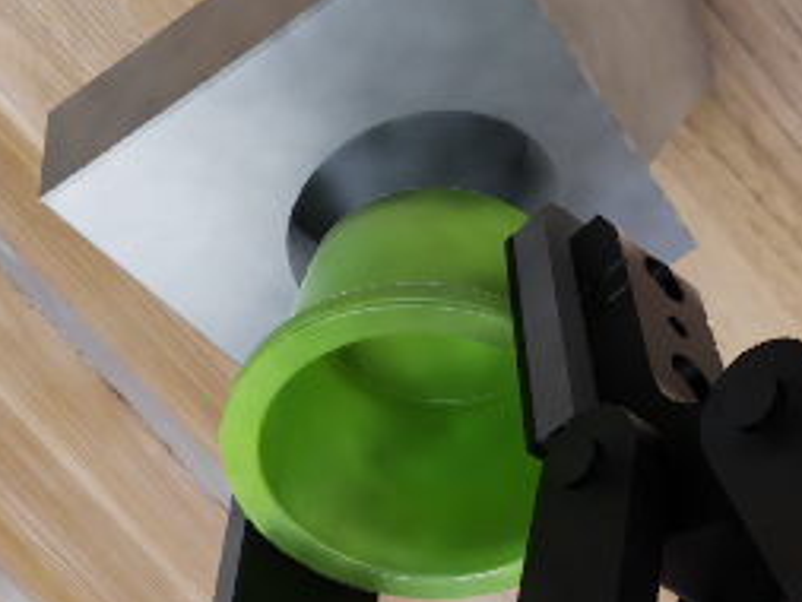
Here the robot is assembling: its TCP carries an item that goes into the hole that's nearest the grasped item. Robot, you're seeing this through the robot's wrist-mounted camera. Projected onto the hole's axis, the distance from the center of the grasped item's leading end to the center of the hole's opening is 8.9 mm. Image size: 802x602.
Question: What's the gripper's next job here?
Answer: Tilt the item's rear end 14 deg to the right and 8 deg away from the viewer, pivoting on its leading end. Move the item 1.8 mm to the right and 5.5 mm toward the viewer. Then guide it straight in.
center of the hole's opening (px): (428, 232)
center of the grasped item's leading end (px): (439, 298)
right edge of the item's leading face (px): (570, 272)
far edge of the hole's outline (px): (461, 328)
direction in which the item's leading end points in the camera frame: [0.05, -0.54, 0.84]
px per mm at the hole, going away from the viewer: 5.0
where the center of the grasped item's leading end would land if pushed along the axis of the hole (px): (426, 262)
